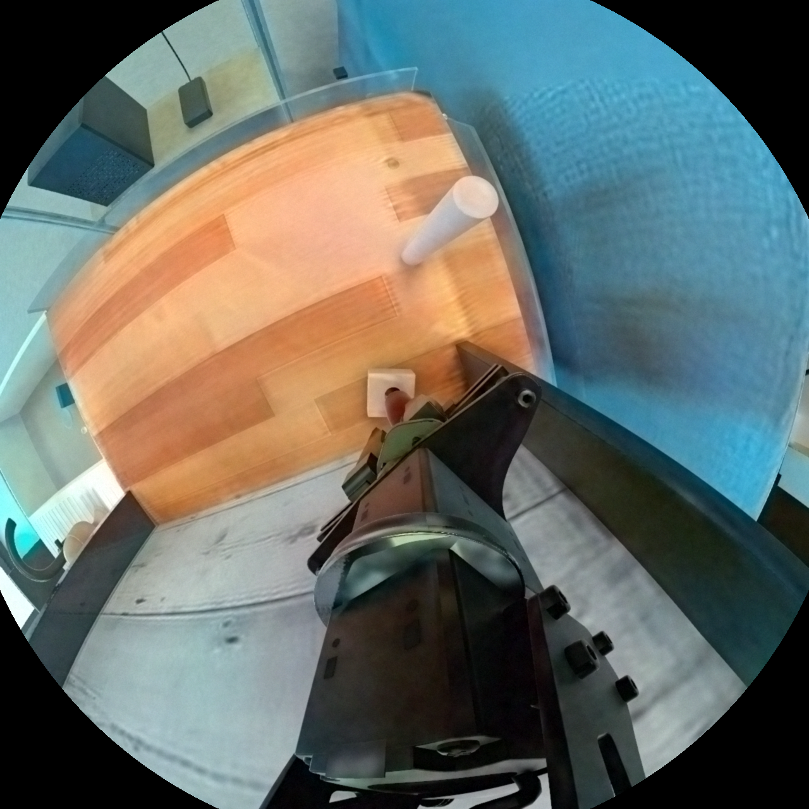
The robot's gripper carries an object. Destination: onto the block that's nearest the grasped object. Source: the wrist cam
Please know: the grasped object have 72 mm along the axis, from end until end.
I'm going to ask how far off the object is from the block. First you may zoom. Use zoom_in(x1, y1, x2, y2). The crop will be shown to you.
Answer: zoom_in(340, 330, 460, 450)
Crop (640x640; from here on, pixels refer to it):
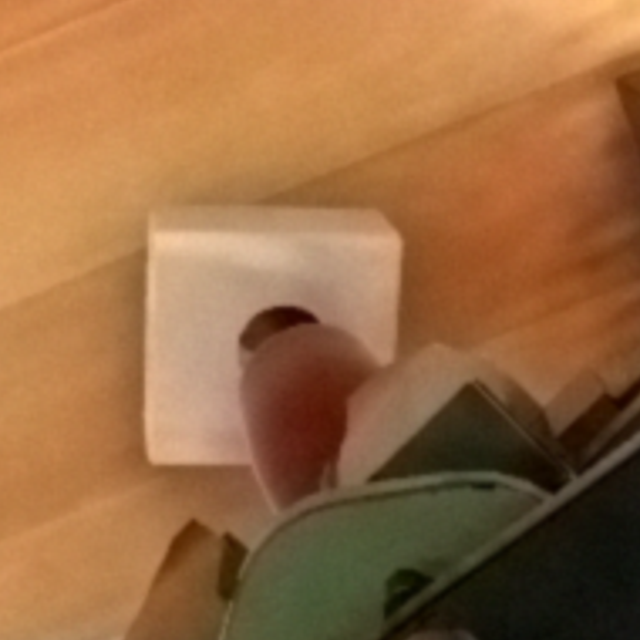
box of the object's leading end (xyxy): [236, 321, 380, 455]
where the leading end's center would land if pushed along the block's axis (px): [302, 373]
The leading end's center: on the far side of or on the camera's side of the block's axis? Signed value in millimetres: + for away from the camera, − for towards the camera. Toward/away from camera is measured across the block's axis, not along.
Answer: 3.8
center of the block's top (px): [274, 352]
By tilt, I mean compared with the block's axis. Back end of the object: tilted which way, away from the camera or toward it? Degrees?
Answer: Away from the camera, 7°
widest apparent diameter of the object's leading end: 147 px
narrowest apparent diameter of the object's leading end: 131 px
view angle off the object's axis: 26°
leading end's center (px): [309, 389]
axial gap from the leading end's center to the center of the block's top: 6.6 mm
